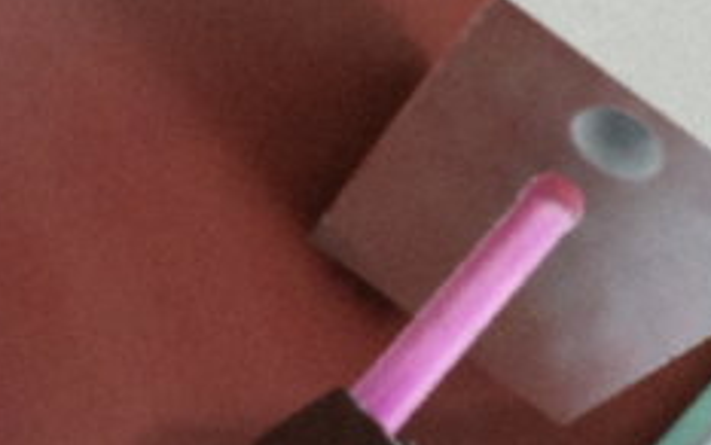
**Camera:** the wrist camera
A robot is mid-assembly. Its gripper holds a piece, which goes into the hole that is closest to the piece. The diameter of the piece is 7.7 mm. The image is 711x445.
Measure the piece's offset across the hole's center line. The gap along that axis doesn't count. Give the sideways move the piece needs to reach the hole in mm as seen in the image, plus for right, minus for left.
+3 mm

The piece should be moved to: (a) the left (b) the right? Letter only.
b

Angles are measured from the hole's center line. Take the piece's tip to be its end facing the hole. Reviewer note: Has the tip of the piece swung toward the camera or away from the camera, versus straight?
The tip has swung 12° toward the camera.

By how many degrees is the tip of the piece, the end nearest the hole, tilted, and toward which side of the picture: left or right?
8° to the right

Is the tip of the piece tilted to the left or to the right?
The tip is tilted to the right.

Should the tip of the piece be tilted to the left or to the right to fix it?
The tip should be tilted to the left.

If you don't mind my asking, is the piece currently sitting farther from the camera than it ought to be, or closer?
closer

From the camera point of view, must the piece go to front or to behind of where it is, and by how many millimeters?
To behind, 3 mm

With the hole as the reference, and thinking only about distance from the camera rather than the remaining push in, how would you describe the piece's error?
Closer to the camera than the target
